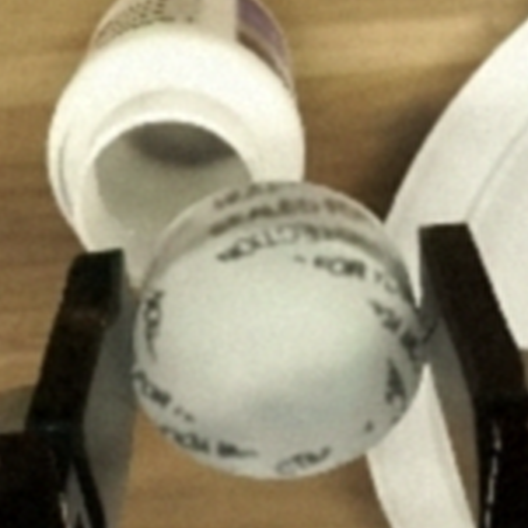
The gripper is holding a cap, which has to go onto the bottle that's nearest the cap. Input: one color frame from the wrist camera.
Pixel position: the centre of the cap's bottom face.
(274, 294)
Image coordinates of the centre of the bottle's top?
(168, 204)
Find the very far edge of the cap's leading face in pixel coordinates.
(268, 405)
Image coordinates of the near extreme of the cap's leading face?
(280, 174)
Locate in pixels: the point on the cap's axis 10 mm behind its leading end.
(277, 334)
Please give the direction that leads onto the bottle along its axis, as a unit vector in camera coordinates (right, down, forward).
[0.00, -0.24, 0.97]
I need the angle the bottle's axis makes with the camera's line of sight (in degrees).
23
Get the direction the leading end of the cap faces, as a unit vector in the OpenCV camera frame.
[0.00, -0.33, 0.94]
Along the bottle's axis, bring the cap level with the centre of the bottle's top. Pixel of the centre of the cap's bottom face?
(270, 243)
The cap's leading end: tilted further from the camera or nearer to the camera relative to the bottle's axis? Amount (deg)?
5 deg nearer
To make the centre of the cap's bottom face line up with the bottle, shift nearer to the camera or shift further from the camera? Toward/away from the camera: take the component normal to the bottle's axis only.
Nearer
